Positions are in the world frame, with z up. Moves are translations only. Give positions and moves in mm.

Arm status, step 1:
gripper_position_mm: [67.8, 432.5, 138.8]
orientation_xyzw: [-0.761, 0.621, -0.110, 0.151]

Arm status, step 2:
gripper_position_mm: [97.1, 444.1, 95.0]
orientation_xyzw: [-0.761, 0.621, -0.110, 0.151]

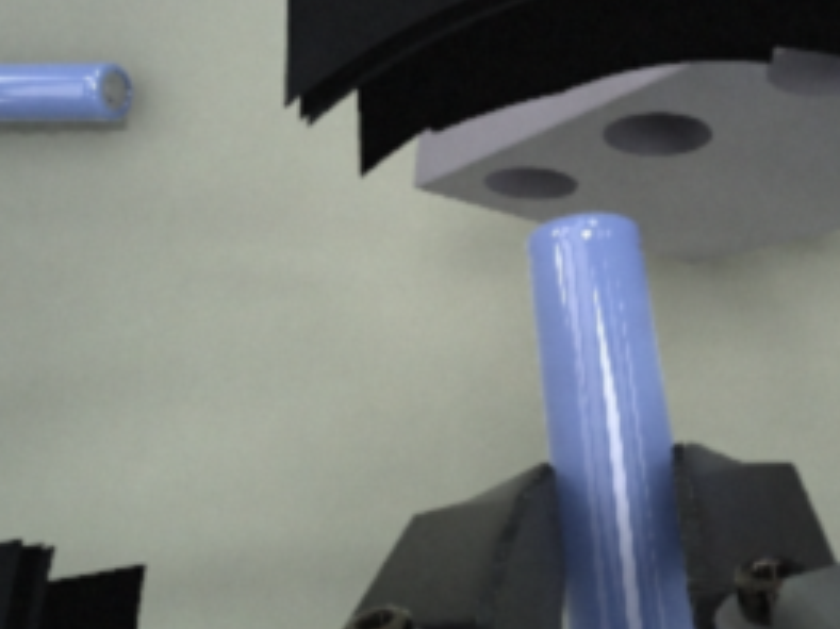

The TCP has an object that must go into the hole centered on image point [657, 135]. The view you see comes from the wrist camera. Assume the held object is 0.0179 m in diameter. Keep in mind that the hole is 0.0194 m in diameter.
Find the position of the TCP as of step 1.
[67.8, 432.5, 138.8]
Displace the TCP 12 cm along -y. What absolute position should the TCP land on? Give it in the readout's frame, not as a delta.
[97.1, 324.1, 95.0]
